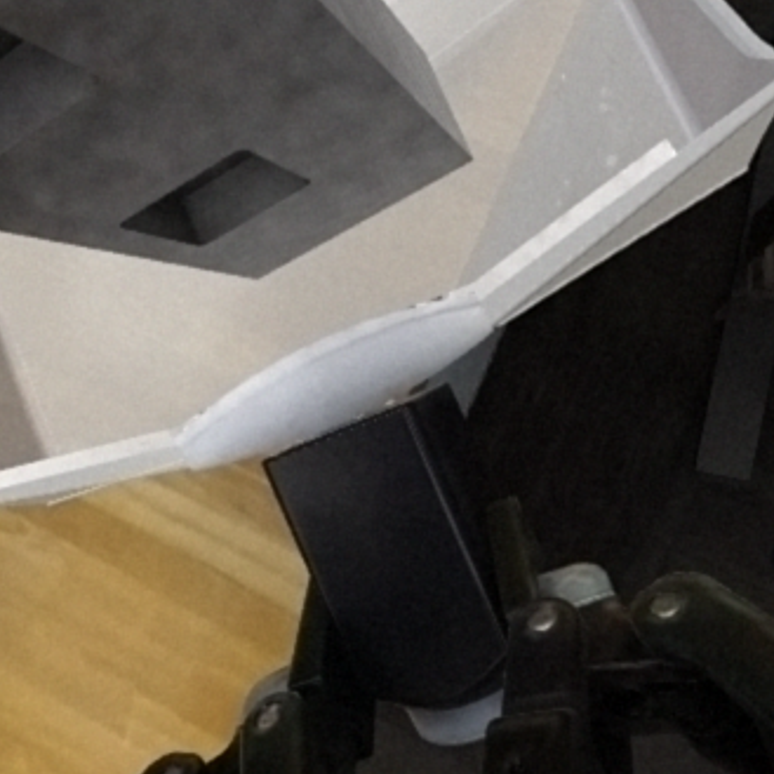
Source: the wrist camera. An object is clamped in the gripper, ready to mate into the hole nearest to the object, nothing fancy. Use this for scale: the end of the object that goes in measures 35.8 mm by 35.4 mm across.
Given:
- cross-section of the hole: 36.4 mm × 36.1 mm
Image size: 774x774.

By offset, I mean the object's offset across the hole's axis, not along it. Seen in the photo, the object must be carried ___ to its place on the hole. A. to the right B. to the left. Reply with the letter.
B
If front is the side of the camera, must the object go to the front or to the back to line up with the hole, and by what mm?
To the back, 13.3 mm.
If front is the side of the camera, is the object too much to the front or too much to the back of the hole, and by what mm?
Too much to the front, 13.3 mm.
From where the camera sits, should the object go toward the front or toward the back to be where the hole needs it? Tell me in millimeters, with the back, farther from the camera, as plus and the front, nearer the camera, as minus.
+13.3 mm
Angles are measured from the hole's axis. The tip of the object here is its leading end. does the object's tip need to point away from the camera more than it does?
yes
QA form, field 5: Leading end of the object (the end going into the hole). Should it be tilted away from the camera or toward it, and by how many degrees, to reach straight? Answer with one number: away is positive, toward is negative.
6°
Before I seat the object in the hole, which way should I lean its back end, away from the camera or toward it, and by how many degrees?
Toward the camera, by 6 degrees.
